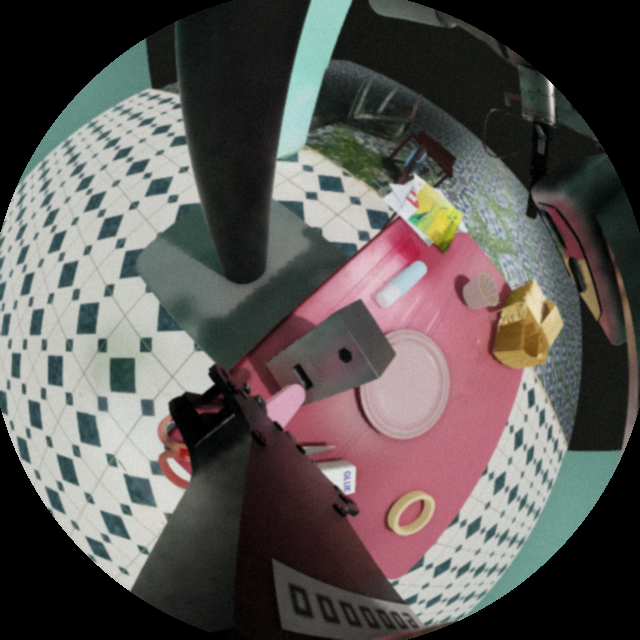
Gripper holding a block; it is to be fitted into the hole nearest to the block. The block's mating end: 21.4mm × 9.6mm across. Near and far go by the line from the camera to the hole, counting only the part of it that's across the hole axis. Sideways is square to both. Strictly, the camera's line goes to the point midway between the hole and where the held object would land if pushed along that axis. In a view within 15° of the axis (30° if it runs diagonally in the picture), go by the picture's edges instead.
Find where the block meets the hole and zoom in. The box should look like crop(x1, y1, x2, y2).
crop(250, 330, 370, 450)
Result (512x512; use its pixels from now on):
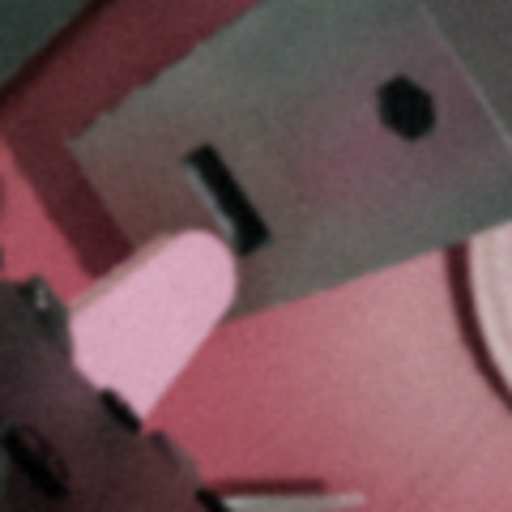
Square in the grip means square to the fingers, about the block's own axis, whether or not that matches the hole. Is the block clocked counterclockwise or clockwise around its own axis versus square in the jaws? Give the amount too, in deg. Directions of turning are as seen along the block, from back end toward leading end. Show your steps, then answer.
Across its leading end, its midline runs from [199, 231] to [224, 271]
Square in the fingers, that would run from [197, 232] to [227, 271]
So it's rolled about 10° clockwise
Answer: Clockwise, 10 degrees
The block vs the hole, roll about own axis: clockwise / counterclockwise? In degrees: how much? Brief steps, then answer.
Across its leading end, its midline runs from [199, 231] to [224, 271]
Matched to the hole, that would run from [197, 232] to [227, 271]
So it's rolled about 9° clockwise
Answer: Clockwise, 9 degrees
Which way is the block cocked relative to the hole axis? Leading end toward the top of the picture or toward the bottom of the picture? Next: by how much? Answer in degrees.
Up, 5 degrees
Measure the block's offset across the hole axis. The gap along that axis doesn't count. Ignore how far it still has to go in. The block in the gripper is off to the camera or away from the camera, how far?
To the camera, 5.6 mm.
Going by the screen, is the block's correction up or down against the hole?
The correction is up on the screen.
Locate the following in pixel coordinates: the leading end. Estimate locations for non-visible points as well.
[212, 252]
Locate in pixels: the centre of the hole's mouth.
[225, 201]
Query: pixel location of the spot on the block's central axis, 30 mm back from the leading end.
[113, 348]
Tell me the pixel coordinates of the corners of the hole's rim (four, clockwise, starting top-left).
[176, 160], [209, 141], [276, 242], [240, 257]
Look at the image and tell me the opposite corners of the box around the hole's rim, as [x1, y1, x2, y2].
[176, 141, 276, 257]
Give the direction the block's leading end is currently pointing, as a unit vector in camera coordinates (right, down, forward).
[0.50, -0.36, 0.78]
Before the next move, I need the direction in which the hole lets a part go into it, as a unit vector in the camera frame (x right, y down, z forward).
[0.57, -0.30, 0.76]
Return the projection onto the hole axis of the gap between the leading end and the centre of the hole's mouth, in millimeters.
14.6 mm
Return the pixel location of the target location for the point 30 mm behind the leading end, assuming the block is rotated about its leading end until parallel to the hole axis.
[102, 337]
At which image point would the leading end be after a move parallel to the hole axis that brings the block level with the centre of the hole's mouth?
[258, 215]
